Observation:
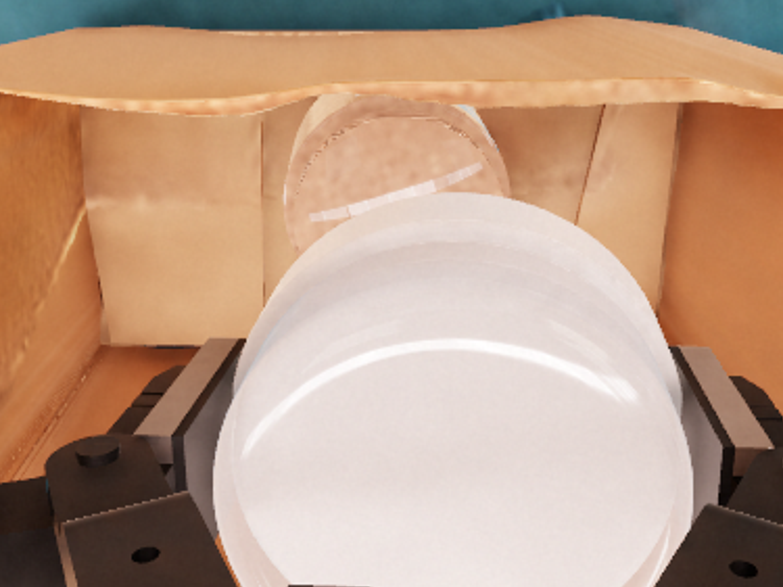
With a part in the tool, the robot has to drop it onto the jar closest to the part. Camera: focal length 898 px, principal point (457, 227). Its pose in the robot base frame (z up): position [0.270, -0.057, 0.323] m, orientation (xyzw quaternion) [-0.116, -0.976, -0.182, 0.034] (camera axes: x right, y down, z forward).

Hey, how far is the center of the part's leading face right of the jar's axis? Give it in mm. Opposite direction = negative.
5.8
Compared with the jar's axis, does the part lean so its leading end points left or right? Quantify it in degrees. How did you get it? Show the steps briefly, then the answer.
Leading end at (458, 390)
30 mm back along its center line: (451, 498)
If it were straight, that would be at (481, 501)
The difference has a component of 28.9 px left
At about 7.18 px/mm, that's 28.9 / 7.18 = 4.0 mm
Its back end leans asin(4.0 / 30) = 8° that way, so its leading end points right
Answer: 8 degrees right
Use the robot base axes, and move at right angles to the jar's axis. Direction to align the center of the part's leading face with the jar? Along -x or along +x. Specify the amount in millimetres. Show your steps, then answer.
Move right ≈ -5.8 mm, along [-1.00, 0.07, 0.00]
Move farther from the camera ≈ 8.7 mm, along [0.07, 1.00, 0.00]
x: -5.8 × -1.0 + 8.7 × 0.07 = 6.4 mm
Answer: 6.4 mm +x
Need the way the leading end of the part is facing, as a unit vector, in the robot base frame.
[-0.13, 0.05, -0.99]
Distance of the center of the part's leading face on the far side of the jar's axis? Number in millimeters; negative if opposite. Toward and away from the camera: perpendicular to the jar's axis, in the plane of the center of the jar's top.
-8.7
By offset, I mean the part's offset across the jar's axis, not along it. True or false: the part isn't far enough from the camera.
True
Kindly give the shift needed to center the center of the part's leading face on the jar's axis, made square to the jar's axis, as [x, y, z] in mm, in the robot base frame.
[6.4, 8.3, 0.0]
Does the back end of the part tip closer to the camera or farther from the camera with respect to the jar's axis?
closer
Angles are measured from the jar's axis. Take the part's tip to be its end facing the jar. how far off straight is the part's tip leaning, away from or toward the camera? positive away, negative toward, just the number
+3°
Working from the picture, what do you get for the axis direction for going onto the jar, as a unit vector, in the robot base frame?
[0.00, 0.00, -1.00]
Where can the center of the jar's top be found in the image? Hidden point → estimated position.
(401, 222)
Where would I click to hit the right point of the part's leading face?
(667, 365)
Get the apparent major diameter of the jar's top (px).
212
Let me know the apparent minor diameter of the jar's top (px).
198
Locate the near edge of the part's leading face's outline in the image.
(426, 193)
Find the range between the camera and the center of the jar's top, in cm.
25.9 cm
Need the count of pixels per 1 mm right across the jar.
3.5
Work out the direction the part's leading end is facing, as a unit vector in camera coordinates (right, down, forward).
[0.03, -0.33, 0.94]
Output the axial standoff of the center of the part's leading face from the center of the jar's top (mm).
110.1
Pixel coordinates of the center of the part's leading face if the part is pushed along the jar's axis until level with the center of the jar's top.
(416, 191)
